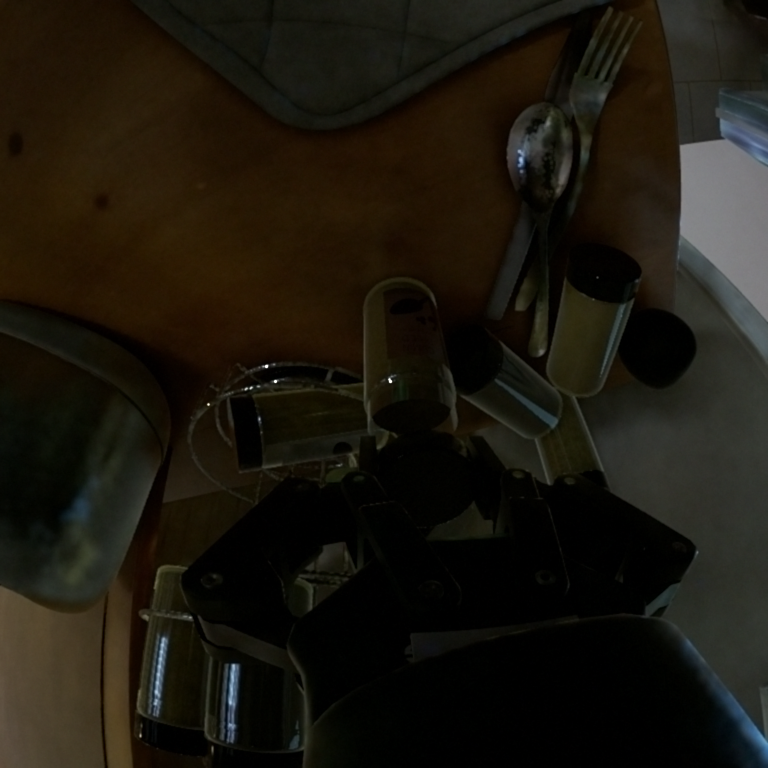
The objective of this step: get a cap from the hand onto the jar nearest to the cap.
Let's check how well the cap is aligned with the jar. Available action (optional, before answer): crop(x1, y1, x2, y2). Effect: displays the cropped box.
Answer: crop(330, 330, 500, 500)
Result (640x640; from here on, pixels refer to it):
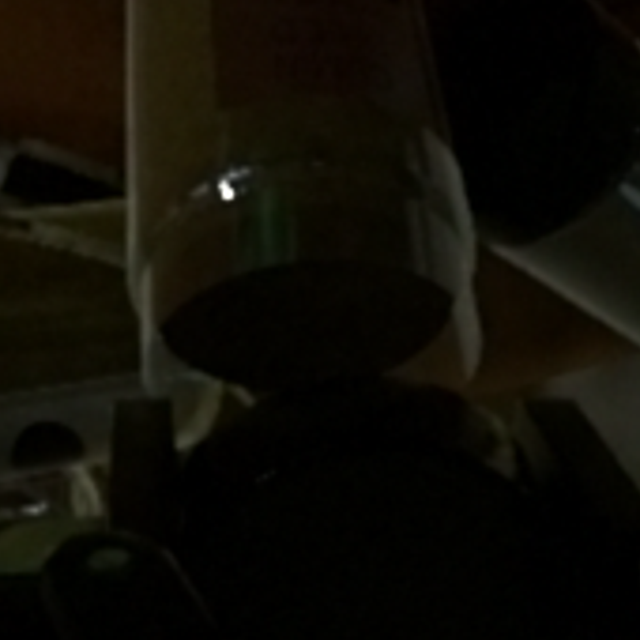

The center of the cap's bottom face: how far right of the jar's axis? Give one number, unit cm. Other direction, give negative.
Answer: 0.2

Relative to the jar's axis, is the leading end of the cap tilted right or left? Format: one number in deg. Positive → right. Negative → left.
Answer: -3

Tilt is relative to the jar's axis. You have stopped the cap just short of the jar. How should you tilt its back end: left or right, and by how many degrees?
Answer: Left, 3°

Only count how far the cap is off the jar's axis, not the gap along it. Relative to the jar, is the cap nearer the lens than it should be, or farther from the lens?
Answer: Farther

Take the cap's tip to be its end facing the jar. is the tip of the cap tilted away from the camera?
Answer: yes

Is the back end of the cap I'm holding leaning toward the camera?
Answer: Yes.
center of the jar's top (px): (306, 306)
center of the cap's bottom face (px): (351, 532)
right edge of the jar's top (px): (459, 288)
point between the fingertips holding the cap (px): (339, 478)
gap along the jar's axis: 2.7 cm
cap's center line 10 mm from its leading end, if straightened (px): (359, 610)
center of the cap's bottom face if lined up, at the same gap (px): (326, 499)
